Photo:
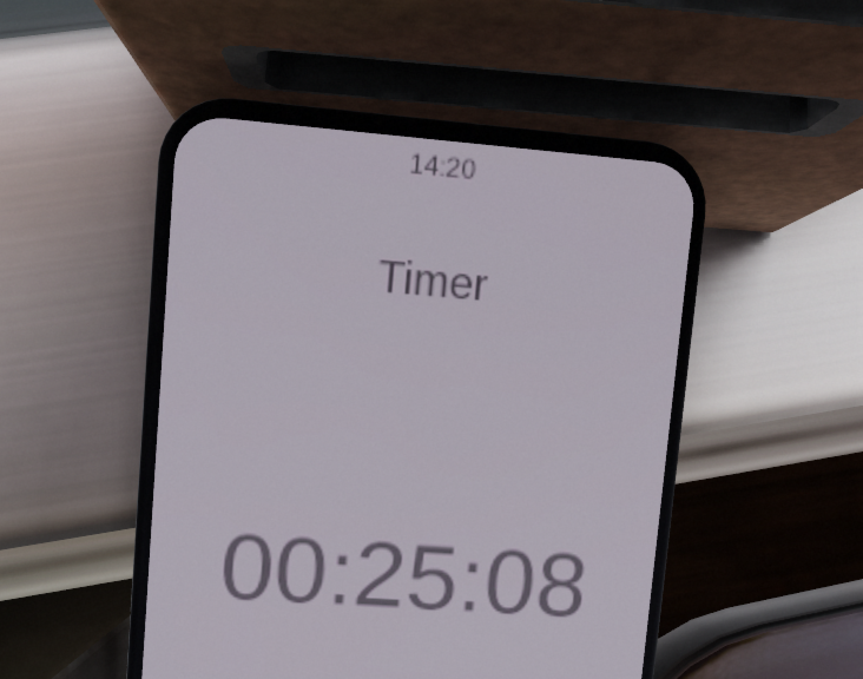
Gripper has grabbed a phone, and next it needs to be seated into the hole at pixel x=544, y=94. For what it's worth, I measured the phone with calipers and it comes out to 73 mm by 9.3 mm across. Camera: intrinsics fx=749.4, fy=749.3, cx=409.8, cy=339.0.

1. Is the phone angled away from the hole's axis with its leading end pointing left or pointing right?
Right

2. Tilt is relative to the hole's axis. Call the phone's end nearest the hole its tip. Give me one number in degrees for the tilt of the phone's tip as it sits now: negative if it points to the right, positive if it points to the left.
-1.7°

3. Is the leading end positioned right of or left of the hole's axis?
Left

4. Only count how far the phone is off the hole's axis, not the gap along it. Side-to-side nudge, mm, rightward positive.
13.3 mm

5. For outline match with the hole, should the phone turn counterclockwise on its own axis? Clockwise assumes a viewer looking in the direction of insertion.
Yes

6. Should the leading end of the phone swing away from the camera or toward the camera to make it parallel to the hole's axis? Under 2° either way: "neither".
Away

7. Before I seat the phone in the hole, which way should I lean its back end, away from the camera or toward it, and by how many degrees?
Toward the camera, by 10.6 degrees.

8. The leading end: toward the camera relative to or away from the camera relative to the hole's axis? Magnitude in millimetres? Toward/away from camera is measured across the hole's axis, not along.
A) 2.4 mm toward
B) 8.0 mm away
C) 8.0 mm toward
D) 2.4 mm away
D

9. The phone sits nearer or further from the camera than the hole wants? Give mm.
Further, 2.4 mm.

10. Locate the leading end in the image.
(442, 124)

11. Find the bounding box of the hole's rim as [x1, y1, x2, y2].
[253, 48, 847, 134]

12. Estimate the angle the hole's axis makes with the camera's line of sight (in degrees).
64.9

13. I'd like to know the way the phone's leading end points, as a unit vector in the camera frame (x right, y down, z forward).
[0.09, -0.99, -0.07]

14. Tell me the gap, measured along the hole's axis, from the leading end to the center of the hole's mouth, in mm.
3.7

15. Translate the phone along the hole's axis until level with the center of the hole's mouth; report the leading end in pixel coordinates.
(444, 98)
